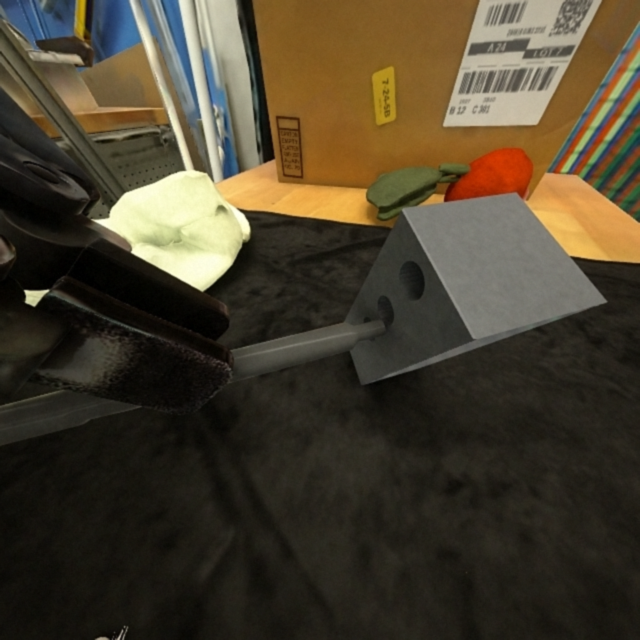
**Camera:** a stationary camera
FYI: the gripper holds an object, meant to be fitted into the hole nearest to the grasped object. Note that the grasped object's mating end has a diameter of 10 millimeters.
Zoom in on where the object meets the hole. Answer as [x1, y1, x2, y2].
[290, 260, 420, 390]
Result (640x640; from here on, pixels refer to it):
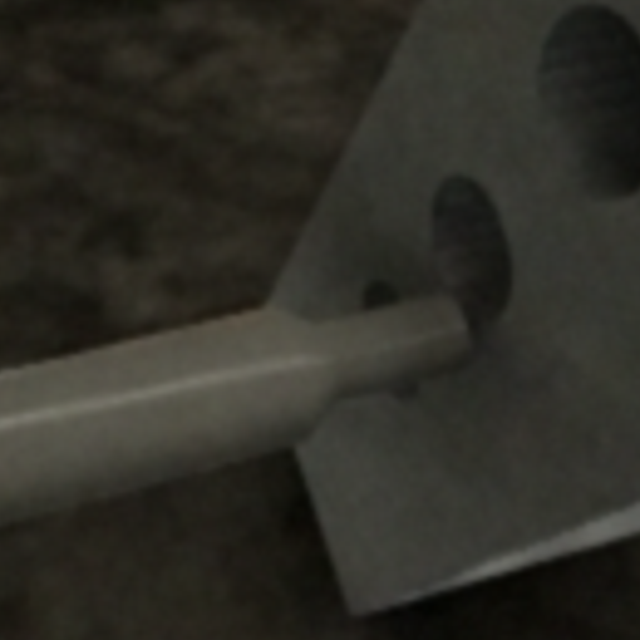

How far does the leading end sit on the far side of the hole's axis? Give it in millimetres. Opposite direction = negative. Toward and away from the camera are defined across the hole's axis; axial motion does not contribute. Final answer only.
2.9

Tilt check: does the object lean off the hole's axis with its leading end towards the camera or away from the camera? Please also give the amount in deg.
1° towards

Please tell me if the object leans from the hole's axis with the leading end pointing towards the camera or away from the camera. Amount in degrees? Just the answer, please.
1° towards

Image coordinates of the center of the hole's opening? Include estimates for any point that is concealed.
(468, 249)

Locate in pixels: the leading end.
(451, 332)

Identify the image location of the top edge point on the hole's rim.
(449, 175)

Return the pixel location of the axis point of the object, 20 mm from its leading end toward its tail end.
(193, 398)

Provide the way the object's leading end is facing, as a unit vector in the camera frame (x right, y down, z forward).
[0.96, -0.23, 0.17]

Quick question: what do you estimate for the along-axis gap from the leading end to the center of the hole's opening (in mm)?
1.5

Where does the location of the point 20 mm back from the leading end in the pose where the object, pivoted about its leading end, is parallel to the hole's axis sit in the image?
(193, 396)

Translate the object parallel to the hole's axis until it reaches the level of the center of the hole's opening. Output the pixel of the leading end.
(469, 327)
